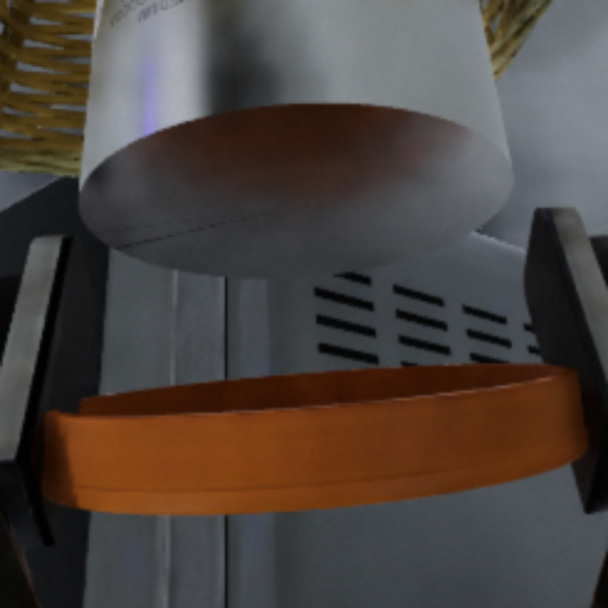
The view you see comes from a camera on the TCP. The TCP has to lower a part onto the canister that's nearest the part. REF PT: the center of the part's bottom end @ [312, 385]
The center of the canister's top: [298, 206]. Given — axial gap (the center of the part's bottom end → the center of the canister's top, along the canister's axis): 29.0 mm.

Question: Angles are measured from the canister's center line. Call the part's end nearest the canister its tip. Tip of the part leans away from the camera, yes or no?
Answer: No

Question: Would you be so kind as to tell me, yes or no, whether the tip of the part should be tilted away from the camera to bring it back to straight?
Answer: Yes

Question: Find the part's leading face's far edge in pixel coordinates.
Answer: [311, 372]

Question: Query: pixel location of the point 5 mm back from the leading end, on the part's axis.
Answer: [315, 423]

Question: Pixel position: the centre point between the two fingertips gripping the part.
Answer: [304, 216]

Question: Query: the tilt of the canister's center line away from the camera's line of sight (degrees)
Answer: 67.8

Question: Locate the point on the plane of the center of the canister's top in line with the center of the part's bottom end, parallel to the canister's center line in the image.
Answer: [302, 197]
